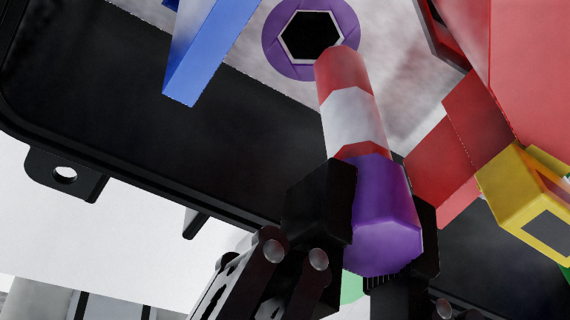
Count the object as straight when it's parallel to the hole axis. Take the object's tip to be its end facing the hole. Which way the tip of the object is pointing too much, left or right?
It points too much to the right.

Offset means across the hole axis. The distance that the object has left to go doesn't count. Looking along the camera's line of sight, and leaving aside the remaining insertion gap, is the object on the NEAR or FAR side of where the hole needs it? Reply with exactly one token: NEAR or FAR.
FAR

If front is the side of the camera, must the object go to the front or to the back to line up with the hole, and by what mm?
To the front, 5 mm.

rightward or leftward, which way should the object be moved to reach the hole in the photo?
leftward

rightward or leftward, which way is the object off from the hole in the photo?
rightward

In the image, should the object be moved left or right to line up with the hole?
Left
